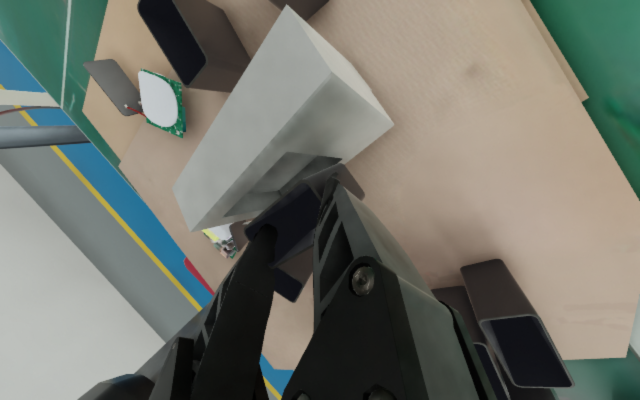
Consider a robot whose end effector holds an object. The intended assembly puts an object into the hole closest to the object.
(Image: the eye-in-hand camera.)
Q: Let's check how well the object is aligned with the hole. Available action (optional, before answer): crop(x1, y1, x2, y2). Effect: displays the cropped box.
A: crop(180, 70, 380, 270)
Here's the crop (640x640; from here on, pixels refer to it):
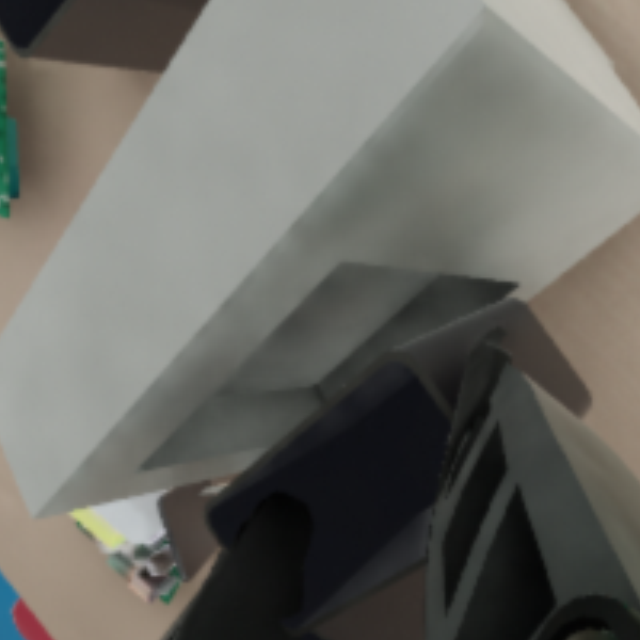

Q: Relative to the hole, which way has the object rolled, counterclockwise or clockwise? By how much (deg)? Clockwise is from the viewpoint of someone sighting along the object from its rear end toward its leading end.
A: 0°

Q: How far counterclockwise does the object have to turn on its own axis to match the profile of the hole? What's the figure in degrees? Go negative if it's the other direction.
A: 0

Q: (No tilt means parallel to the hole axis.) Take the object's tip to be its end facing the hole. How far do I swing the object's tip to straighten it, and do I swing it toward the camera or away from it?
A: 11°, away from the camera
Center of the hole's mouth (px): (339, 372)
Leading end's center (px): (365, 393)
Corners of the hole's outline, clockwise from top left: (341, 261), (522, 283), (339, 431), (132, 473)
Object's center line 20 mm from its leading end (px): (427, 480)
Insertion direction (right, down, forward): [-0.49, -0.85, 0.19]
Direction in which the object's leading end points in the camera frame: [-0.58, -0.81, -0.01]
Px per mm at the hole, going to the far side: 1.7
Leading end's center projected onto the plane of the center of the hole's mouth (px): (350, 366)
